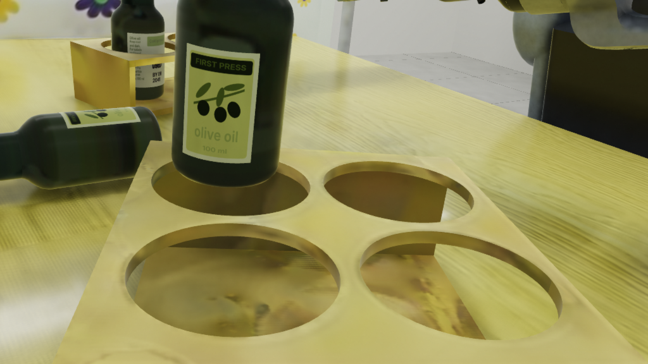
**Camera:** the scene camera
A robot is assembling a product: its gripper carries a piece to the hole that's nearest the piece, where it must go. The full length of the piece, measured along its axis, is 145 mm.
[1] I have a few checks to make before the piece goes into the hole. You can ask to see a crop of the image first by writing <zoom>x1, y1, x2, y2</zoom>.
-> <zoom>60, 0, 350, 290</zoom>
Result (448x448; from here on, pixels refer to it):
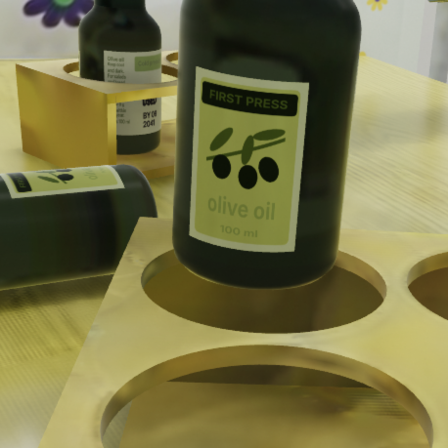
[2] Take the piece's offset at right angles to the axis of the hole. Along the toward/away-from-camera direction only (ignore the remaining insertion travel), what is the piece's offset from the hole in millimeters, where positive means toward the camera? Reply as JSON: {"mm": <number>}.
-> {"mm": -6}
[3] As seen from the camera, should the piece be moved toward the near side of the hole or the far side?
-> near
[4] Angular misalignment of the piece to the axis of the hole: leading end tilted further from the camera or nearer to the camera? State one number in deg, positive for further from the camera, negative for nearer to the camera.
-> 1
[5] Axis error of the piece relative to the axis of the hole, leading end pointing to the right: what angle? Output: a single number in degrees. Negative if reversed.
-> -1
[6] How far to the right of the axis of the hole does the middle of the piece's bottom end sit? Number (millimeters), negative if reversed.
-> -3
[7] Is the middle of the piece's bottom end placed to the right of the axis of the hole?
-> no
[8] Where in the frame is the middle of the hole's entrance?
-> x=266, y=279
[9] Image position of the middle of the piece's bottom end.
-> x=255, y=262
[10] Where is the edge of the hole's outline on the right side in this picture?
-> x=387, y=285
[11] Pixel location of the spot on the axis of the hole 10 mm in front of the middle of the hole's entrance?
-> x=268, y=247
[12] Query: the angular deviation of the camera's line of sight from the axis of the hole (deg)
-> 67°
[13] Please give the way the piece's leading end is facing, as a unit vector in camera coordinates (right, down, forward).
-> [-0.13, 0.91, 0.39]
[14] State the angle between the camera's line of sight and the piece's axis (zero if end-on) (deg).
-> 67°
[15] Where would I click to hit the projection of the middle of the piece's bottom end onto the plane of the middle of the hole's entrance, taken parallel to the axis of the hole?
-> x=254, y=271
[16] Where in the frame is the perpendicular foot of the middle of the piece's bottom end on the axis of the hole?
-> x=267, y=270
